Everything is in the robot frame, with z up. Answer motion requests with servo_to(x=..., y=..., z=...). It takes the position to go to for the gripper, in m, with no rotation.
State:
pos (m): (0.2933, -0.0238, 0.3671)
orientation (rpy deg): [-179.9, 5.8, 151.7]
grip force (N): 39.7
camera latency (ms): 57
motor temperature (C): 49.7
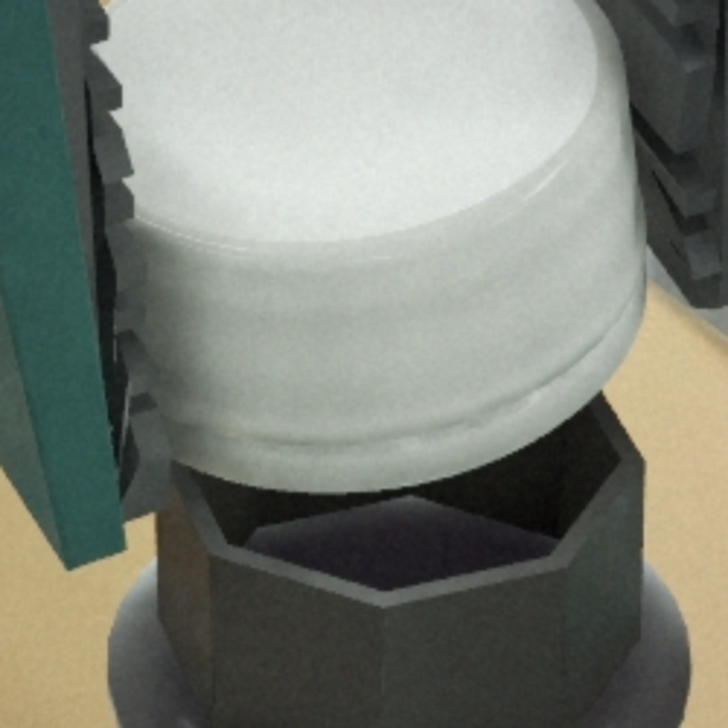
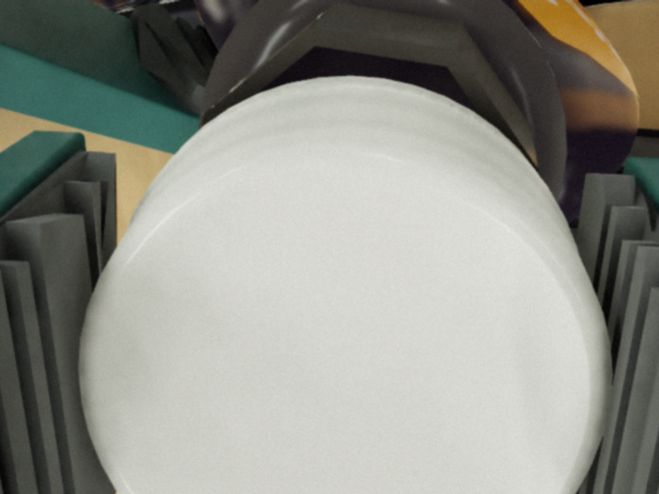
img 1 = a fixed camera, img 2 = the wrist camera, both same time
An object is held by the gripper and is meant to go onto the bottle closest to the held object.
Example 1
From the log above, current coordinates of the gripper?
(0.2933, -0.0238, 0.3671)
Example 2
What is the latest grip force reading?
39.7 N
